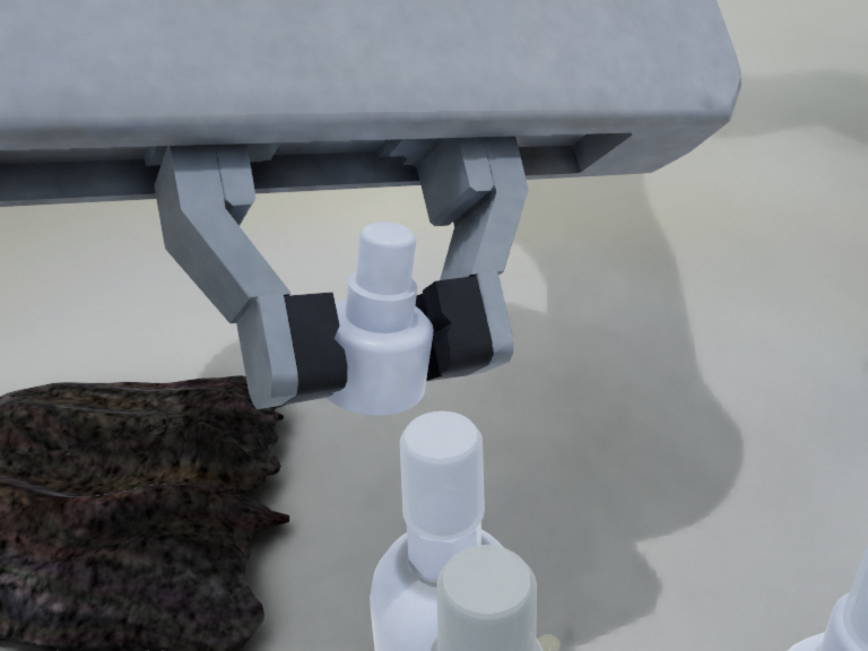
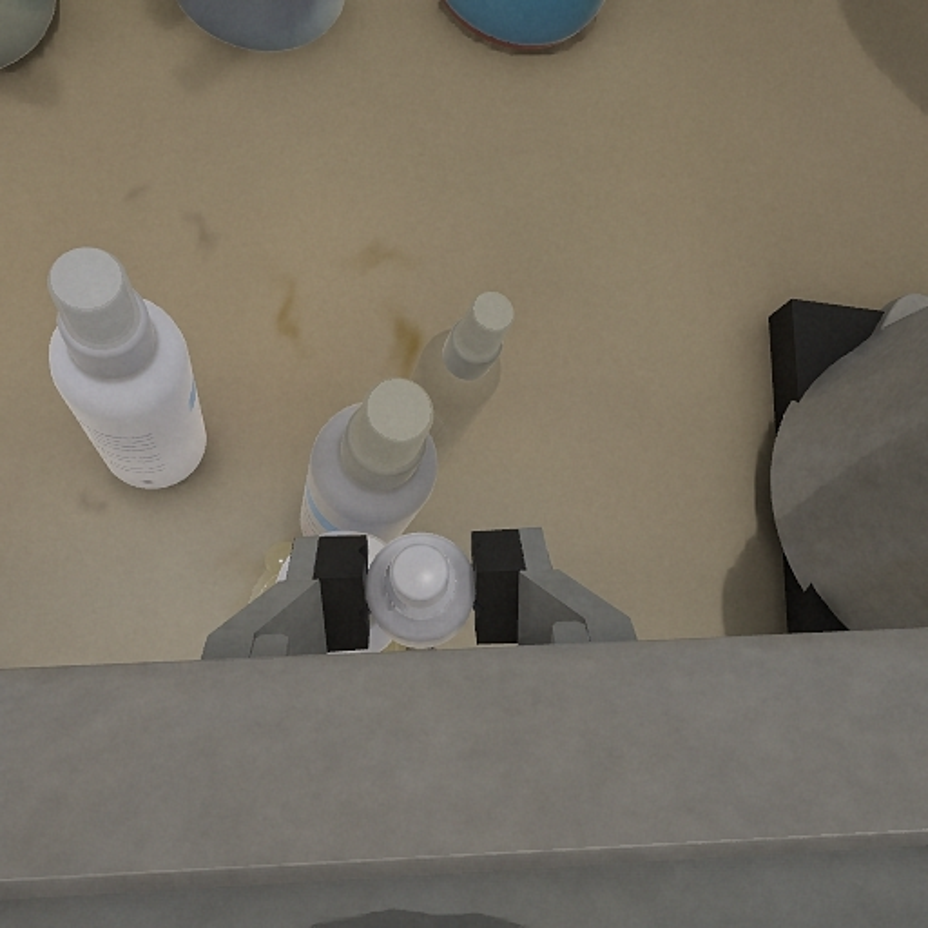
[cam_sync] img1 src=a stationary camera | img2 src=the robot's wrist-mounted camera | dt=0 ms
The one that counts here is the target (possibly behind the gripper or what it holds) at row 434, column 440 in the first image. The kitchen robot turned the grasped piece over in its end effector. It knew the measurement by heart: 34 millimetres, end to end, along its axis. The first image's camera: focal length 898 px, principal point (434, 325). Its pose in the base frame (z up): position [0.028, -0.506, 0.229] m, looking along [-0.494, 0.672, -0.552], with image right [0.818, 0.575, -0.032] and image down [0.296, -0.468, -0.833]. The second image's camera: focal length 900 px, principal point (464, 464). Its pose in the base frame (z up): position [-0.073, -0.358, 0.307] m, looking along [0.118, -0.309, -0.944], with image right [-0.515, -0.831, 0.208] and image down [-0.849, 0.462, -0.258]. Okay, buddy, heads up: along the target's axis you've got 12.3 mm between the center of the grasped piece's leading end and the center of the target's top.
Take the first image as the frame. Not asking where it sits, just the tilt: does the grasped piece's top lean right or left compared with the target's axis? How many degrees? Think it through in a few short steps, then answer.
Lower end at (371, 383)
30 mm back along its center line: (386, 251)
If it were straight, that would be at (360, 254)
The difference has a component of 26.4 px right
At about 5.38 px/mm, that's 26.4 / 5.38 = 4.9 mm
Its top leans asin(4.9 / 30) = 9° that way, so its lower end points left
=> Right, 9°

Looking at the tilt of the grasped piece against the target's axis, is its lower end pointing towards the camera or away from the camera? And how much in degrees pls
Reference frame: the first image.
Towards, 3°

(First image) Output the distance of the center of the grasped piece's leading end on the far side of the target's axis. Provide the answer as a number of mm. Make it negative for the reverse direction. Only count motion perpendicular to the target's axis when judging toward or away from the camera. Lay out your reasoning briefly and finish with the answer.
Lower end at (371, 383), target at (440, 434)
Gap along the axis ≈ 12.3 mm
Pushed straight on, it lands at (375, 429)
Its miss has a component of 8.4 px away from the camera
Scale that way ≈ 3.09 px/mm
Offset = 8.4 / 3.09 = 2.7 mm
=> 2.7
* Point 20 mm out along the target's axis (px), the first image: (437, 356)
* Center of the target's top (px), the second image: (360, 569)
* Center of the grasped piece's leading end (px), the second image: (421, 596)
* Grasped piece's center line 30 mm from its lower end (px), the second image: (420, 574)
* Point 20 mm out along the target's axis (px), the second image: (370, 554)
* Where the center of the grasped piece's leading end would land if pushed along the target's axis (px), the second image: (412, 602)

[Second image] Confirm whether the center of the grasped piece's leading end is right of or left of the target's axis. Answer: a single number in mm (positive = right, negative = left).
11.9

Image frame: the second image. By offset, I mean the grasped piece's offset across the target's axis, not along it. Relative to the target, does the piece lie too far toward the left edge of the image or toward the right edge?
It lies too far toward the right edge.
